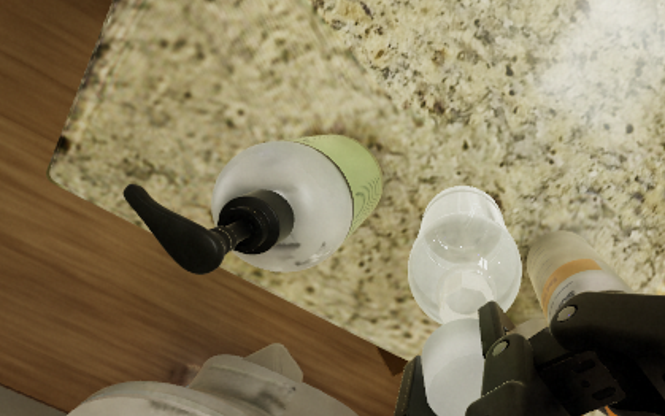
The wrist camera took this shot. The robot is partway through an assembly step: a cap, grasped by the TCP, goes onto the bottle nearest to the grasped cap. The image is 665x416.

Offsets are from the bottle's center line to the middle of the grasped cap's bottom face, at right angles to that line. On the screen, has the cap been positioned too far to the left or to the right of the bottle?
It has been positioned too far to the left.
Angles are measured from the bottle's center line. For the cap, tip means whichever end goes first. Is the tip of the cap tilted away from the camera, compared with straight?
No
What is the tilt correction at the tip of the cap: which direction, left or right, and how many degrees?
Right, 8.3°
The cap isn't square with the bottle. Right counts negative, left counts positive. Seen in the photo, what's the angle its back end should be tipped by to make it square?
8.3°
